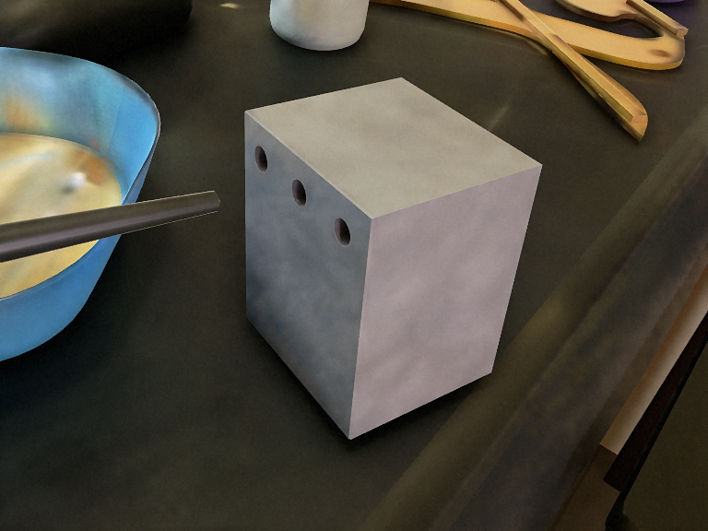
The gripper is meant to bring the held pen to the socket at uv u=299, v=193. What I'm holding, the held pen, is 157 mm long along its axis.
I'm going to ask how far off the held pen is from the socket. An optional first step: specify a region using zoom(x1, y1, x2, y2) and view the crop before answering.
zoom(100, 50, 390, 340)
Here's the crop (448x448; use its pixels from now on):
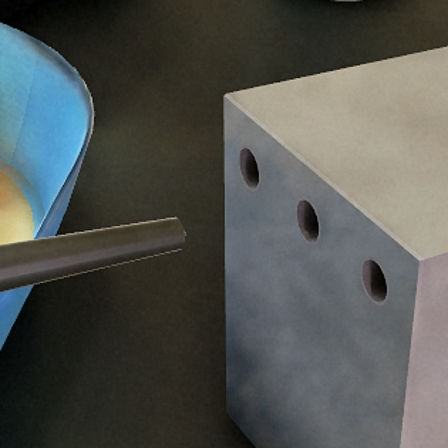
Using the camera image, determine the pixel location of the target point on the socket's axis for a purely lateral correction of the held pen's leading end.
[171, 259]
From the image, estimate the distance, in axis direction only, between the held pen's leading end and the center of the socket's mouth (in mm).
20.4 mm
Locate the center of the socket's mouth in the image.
[307, 221]
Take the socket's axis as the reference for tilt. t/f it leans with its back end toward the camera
true
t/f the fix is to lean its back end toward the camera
false
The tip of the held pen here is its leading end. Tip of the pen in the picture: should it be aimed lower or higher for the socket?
higher
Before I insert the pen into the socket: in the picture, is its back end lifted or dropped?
Lifted
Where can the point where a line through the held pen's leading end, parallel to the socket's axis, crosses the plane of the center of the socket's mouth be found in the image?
[326, 193]
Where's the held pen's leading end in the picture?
[185, 232]
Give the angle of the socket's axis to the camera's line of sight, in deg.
63°
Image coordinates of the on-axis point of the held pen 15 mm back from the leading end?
[68, 255]
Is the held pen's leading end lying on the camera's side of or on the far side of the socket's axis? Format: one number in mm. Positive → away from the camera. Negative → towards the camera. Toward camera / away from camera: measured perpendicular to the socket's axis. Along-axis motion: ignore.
-7.3
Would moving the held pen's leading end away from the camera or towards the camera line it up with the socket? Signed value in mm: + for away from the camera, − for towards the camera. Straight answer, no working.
7.3
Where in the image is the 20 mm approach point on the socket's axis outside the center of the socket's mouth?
[173, 258]
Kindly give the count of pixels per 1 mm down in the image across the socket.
7.4
